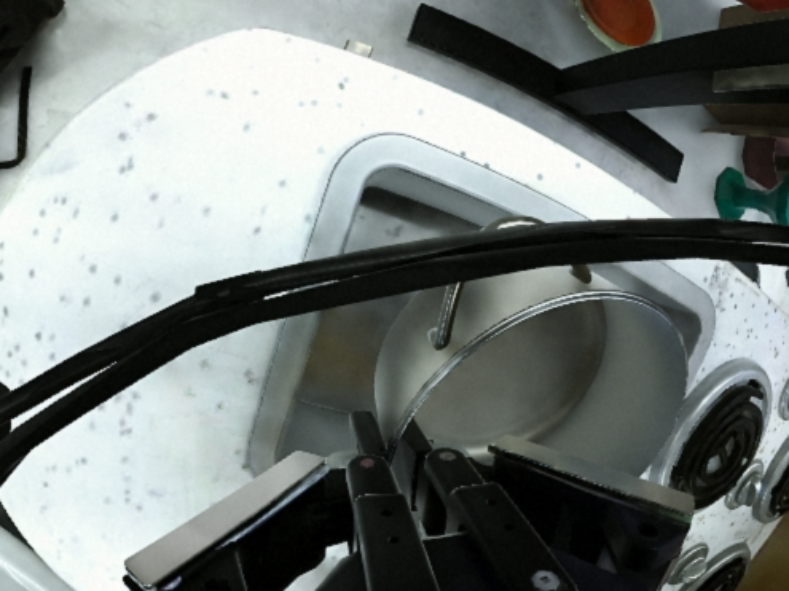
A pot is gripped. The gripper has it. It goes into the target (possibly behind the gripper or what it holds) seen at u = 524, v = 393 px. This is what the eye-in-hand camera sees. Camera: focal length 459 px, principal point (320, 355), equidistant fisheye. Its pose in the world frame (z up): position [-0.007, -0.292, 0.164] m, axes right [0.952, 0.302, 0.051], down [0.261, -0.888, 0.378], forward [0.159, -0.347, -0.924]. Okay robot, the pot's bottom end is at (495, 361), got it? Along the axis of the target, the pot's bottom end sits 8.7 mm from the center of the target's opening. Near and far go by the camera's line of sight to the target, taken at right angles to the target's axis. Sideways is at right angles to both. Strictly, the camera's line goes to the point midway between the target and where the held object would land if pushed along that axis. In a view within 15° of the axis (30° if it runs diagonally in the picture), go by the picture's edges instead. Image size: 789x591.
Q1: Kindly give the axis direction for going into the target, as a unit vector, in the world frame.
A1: [0.00, 0.00, -1.00]

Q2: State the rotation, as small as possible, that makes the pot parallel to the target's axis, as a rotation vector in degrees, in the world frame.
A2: [-9, -4, 0]

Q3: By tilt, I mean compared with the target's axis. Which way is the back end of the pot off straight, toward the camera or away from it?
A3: Away from the camera, by 8°.

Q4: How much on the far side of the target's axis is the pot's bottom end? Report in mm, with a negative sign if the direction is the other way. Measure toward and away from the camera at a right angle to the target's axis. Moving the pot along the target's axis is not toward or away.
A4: -33.1

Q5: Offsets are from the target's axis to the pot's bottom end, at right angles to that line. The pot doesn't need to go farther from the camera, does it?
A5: Yes, it does.

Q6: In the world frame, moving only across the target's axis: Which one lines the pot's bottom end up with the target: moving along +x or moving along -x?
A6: +x

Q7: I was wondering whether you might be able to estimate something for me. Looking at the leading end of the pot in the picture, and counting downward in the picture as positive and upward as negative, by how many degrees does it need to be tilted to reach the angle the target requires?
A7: +7°

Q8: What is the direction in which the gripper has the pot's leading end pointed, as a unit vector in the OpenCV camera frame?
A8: [-0.07, -0.54, 0.84]

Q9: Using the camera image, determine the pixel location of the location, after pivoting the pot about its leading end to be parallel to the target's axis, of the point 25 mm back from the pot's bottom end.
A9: (517, 384)

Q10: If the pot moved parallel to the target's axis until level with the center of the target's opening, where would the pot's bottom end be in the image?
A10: (488, 354)
